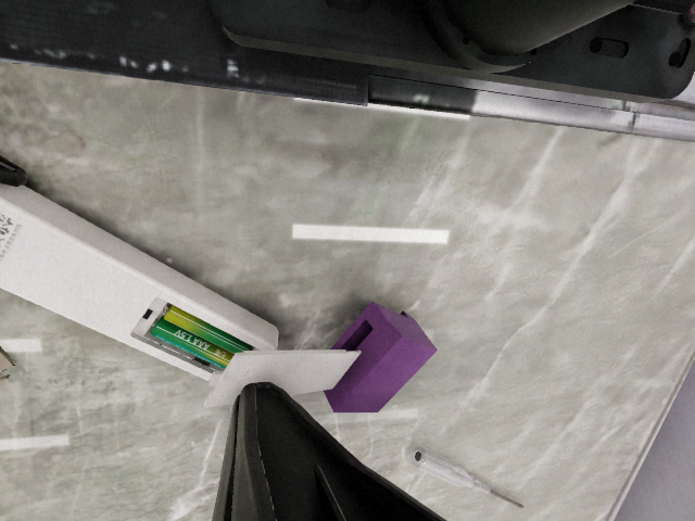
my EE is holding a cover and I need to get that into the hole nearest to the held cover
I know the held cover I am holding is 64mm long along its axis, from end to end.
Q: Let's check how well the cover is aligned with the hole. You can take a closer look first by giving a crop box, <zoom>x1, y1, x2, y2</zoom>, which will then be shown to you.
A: <zoom>170, 230, 410, 470</zoom>
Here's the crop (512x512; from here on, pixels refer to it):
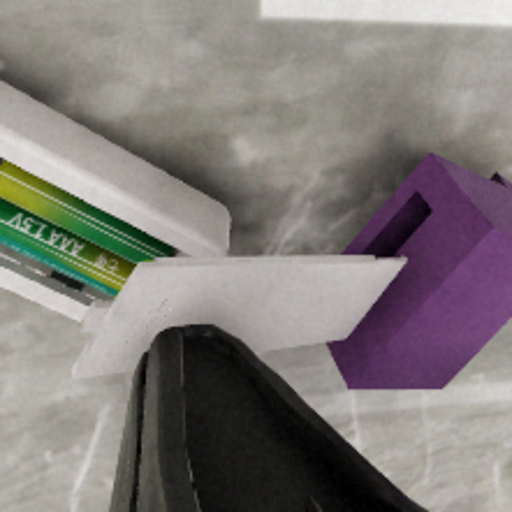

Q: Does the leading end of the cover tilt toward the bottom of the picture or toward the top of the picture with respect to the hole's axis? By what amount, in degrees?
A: up, 9 degrees

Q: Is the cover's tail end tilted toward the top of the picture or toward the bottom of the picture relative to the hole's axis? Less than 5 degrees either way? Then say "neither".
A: down

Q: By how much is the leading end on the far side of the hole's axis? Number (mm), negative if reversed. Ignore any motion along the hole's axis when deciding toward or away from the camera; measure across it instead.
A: -3
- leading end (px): [377, 297]
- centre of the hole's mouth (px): [385, 245]
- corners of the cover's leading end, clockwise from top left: [405, 256], [409, 262], [350, 337], [346, 331]
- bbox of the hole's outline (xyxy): [340, 189, 433, 300]
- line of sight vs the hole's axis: 39 degrees
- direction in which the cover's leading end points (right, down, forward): [0.65, 0.21, 0.73]
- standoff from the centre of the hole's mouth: 3 mm
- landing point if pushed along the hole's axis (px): [385, 299]
